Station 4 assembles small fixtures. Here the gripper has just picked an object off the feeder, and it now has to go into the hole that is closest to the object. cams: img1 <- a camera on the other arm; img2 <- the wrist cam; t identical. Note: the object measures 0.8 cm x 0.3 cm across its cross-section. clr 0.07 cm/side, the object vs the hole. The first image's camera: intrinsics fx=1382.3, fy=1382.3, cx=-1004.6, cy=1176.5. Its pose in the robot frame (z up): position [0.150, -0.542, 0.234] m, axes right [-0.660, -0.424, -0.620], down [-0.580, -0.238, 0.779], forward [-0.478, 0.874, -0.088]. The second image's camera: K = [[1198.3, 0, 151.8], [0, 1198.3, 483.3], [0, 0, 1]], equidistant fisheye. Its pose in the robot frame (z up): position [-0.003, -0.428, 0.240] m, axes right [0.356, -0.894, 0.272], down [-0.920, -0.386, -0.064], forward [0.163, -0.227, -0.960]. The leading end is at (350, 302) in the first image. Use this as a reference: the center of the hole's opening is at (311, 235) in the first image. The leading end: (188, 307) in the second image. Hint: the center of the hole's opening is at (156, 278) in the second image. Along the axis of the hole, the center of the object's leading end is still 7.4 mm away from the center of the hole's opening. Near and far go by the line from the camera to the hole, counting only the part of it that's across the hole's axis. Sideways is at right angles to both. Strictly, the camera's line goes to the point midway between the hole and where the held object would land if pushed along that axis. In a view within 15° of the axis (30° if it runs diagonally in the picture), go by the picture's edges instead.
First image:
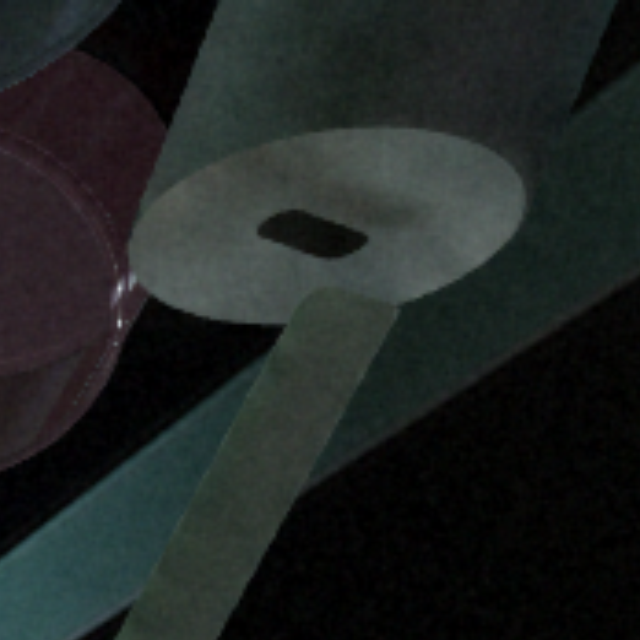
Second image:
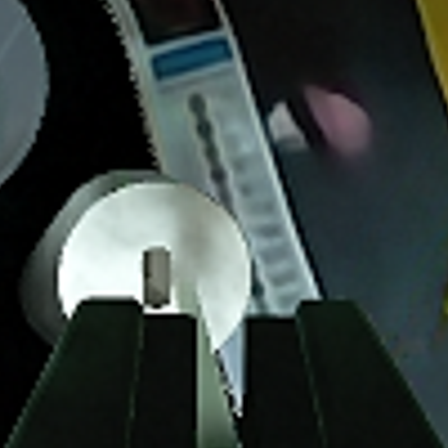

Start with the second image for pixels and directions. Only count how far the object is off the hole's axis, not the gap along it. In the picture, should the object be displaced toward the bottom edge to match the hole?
No
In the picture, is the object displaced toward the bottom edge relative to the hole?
Yes
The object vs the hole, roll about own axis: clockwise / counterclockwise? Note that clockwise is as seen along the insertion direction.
counterclockwise
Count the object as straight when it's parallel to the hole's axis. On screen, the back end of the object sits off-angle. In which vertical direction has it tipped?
Up
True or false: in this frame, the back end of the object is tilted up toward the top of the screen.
True
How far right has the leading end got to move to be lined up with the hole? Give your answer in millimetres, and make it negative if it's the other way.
-3.9
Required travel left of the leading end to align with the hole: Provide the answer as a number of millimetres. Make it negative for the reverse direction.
3.9
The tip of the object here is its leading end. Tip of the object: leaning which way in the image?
Right
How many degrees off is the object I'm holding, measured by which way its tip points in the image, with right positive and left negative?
6.8°
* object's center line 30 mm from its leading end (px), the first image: (177, 616)
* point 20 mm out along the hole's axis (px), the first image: (228, 440)
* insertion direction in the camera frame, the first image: [0.31, -0.95, -0.11]
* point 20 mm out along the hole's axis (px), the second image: (172, 298)
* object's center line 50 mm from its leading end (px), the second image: (198, 359)
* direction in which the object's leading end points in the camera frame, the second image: [0.01, -0.25, 0.97]
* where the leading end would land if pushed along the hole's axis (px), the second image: (181, 299)
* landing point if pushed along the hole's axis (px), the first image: (382, 223)
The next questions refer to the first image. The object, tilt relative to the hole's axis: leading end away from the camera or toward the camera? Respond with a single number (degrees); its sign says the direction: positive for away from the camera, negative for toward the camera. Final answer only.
-3.7
